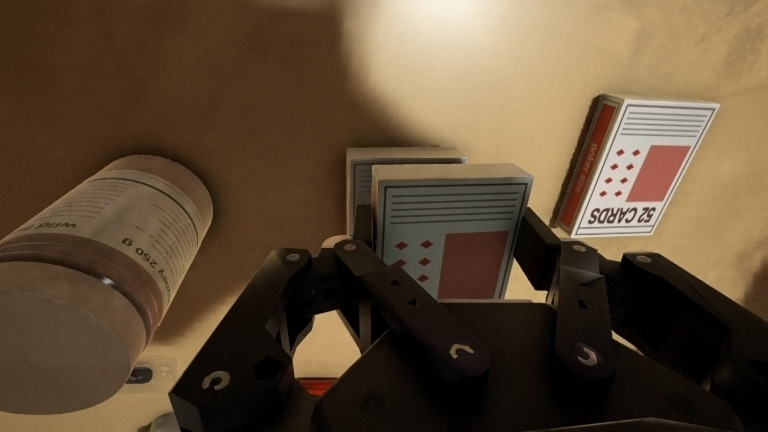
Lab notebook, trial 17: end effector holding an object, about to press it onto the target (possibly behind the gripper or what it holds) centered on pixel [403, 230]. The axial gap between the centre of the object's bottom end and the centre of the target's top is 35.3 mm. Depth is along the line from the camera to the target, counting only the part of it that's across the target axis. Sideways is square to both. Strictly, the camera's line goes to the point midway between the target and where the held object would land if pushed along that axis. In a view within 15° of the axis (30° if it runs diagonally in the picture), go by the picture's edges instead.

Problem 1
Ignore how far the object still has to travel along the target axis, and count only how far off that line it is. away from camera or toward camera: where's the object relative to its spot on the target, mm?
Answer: toward camera, 5 mm

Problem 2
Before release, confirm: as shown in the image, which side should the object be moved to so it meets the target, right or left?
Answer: Left

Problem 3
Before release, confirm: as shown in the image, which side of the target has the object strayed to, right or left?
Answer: Right

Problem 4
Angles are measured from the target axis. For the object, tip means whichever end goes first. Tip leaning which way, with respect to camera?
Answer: Away from the camera.

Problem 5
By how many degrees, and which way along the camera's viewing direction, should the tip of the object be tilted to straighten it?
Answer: 3° toward the camera
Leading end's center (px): [434, 250]
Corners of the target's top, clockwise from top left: [348, 158], [468, 156], [446, 285], [348, 292]
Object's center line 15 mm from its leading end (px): [443, 267]
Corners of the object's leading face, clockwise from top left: [371, 164], [514, 162], [481, 313], [368, 323]
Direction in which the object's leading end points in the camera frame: [-0.15, -0.45, 0.88]
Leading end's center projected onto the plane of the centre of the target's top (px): [417, 215]
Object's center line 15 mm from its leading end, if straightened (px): [444, 268]
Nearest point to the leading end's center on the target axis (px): [418, 266]
